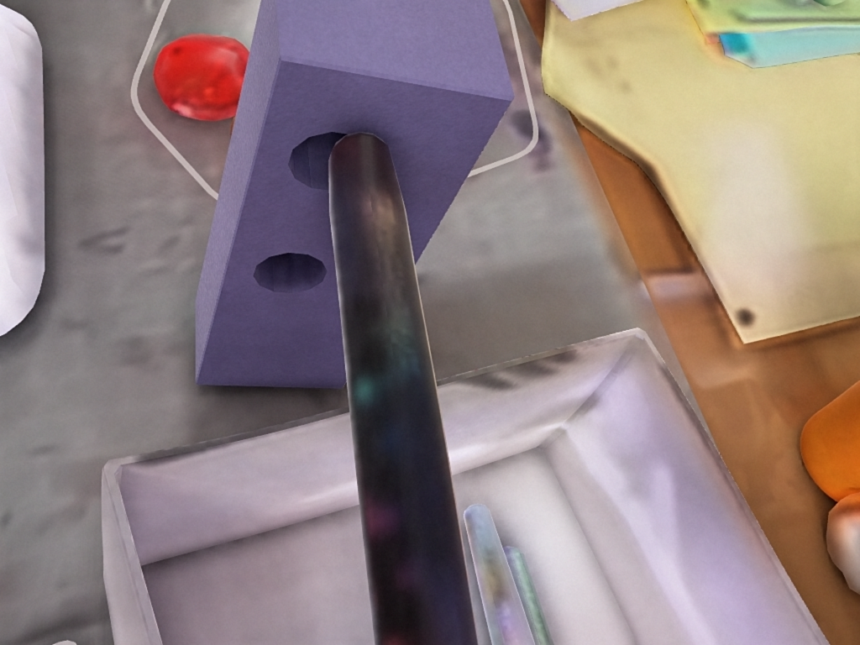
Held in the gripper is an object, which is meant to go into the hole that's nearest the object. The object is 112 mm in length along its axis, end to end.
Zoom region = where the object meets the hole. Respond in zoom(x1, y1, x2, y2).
zoom(170, 0, 600, 430)
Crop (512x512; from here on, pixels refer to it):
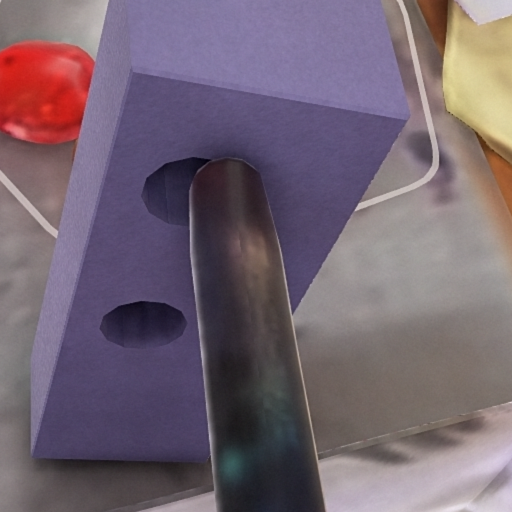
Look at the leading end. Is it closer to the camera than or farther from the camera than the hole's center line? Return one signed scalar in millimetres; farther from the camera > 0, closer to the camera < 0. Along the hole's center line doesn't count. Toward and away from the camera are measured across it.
-4.7
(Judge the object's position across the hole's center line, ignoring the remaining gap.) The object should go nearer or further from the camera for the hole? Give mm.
Further, 4.7 mm.
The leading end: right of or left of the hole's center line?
Right
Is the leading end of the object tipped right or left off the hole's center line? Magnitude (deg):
0°
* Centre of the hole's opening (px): (193, 193)
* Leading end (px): (225, 173)
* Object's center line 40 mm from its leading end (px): (261, 443)
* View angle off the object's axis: 48°
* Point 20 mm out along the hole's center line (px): (206, 315)
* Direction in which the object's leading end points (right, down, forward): [-0.15, -0.86, 0.49]
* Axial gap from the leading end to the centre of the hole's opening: 1.2 mm
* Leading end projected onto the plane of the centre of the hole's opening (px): (224, 166)
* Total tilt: 0°
